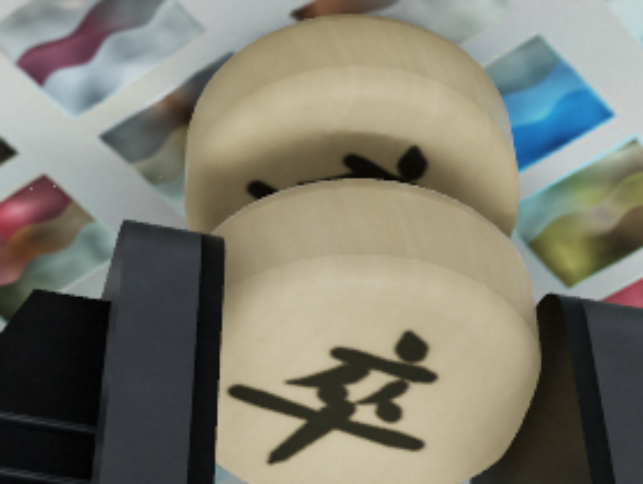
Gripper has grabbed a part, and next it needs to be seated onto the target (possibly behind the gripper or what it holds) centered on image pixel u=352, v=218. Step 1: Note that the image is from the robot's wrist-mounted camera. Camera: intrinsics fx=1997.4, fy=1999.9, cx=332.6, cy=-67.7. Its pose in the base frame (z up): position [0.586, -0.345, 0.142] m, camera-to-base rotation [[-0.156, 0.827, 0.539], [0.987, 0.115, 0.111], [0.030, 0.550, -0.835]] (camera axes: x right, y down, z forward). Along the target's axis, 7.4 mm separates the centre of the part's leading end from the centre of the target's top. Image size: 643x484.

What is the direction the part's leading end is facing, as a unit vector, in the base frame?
[-0.09, 0.01, -1.00]

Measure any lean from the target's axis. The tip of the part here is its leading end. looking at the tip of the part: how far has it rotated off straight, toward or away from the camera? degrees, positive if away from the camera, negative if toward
-5°

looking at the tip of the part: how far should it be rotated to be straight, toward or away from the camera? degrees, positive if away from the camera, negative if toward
+5°

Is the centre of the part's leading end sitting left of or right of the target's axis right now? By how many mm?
left, 0.1 mm

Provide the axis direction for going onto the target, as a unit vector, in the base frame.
[0.00, 0.00, -1.00]

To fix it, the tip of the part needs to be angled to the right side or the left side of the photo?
It needs to be angled to the left side.

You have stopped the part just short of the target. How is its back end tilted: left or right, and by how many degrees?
Left, 2°

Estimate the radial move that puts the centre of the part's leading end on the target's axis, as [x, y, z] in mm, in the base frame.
[-0.5, 0.0, 0.0]

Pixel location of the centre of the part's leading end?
[355, 292]

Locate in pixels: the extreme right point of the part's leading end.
[531, 286]

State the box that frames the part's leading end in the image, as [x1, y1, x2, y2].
[178, 167, 530, 404]

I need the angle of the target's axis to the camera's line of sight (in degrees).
42°

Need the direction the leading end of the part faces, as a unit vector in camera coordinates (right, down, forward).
[-0.01, -0.62, 0.78]

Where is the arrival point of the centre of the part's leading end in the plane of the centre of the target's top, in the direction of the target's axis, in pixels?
[351, 223]

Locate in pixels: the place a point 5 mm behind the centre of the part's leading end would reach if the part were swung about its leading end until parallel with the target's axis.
[358, 342]
